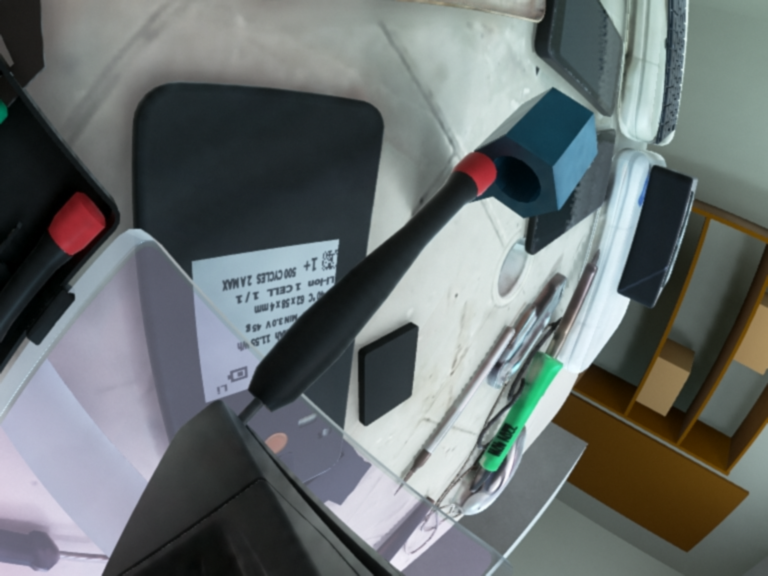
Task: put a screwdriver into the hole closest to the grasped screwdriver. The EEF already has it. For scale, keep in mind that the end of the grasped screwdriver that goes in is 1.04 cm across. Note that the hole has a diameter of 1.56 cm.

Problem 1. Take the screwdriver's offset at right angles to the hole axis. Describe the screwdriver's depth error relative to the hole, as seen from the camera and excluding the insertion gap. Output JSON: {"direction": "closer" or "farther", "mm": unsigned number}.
{"direction": "farther", "mm": 3.7}

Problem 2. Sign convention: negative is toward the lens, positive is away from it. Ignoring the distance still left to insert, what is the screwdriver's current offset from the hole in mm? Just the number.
3.7

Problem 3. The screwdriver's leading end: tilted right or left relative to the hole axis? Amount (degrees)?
left, 1°

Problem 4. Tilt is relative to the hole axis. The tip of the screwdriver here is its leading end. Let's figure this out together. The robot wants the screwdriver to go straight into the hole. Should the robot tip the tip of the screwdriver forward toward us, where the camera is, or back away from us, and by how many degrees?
Forward toward us, 12 degrees.

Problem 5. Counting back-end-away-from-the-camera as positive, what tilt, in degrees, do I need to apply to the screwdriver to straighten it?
12 degrees

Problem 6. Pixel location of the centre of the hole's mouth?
(515, 180)

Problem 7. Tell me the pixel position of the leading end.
(480, 167)

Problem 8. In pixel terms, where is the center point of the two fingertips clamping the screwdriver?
(207, 428)

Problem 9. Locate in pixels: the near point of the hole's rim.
(529, 166)

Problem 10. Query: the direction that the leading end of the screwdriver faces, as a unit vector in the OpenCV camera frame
[0.59, -0.65, 0.47]

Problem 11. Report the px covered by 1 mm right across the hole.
3.7

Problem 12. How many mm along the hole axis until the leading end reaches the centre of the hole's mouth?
2.1 mm

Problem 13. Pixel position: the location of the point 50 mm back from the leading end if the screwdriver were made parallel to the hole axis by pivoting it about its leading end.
(358, 294)

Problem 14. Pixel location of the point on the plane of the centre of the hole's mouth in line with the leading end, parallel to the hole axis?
(484, 163)
